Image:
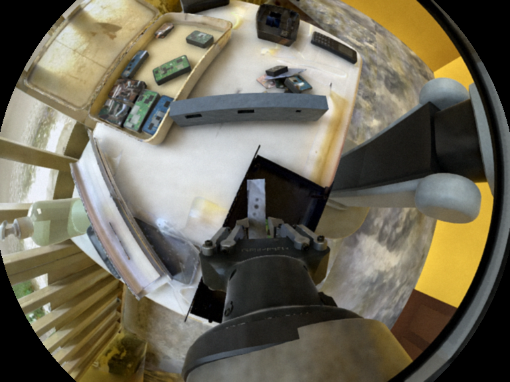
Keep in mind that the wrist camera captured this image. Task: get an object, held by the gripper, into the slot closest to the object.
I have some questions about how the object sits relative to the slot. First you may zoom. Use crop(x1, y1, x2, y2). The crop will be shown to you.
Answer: crop(160, 70, 330, 240)
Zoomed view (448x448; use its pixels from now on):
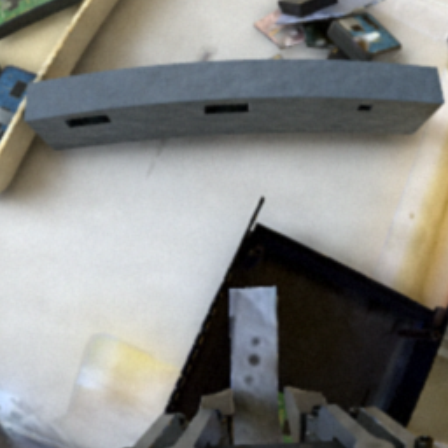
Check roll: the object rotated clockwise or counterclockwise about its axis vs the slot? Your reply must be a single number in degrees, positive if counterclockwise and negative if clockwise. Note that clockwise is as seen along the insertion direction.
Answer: 0
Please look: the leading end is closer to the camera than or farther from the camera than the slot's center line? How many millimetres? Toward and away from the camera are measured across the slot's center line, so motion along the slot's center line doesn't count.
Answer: Can't tell exactly from this view: probably between 8.0 mm closer and 2.0 mm farther. A closer look or another angle would help.
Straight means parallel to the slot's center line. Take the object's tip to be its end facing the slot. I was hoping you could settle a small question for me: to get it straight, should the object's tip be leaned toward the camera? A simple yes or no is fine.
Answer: Yes
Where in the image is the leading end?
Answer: (253, 288)
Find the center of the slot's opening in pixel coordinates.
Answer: (226, 108)
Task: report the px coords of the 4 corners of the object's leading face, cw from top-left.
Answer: (229, 288), (277, 286), (275, 289), (229, 291)
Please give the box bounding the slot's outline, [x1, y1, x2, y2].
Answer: [203, 103, 249, 114]
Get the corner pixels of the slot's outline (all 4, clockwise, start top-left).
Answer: (203, 105), (249, 103), (249, 112), (204, 114)
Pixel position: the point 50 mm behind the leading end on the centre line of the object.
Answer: (258, 390)
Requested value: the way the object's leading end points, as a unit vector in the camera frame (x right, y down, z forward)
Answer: [-0.05, -0.99, 0.11]
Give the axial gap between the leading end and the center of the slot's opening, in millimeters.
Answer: 100.1 mm
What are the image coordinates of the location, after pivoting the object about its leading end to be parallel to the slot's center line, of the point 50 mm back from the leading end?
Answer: (258, 389)
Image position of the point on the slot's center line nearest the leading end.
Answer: (236, 290)
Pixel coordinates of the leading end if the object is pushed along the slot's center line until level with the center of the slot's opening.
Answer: (242, 103)
